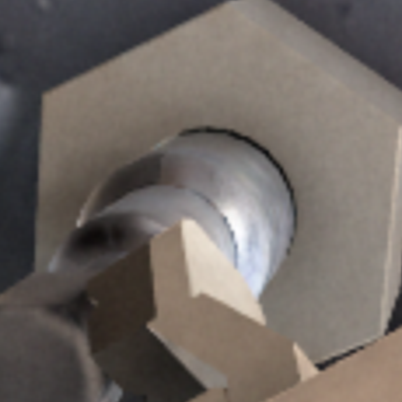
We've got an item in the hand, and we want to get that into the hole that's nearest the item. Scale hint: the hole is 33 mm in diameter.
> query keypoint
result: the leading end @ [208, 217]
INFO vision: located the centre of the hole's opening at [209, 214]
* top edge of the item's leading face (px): [209, 131]
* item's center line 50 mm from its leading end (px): [147, 272]
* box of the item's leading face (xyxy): [124, 131, 294, 302]
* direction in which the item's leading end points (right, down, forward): [0.22, -0.19, 0.96]
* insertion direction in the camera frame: [0.24, -0.20, 0.95]
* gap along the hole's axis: 3 mm
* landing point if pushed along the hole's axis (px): [211, 214]
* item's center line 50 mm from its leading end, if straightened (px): [143, 275]
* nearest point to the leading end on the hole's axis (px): [206, 217]
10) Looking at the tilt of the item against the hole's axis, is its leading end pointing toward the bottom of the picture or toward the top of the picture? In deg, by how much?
down, 1°
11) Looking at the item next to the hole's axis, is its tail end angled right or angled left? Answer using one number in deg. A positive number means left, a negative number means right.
-1
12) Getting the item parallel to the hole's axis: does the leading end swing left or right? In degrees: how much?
right, 1°
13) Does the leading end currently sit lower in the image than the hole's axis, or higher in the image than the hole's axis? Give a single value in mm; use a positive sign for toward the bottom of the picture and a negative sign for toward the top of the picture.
0
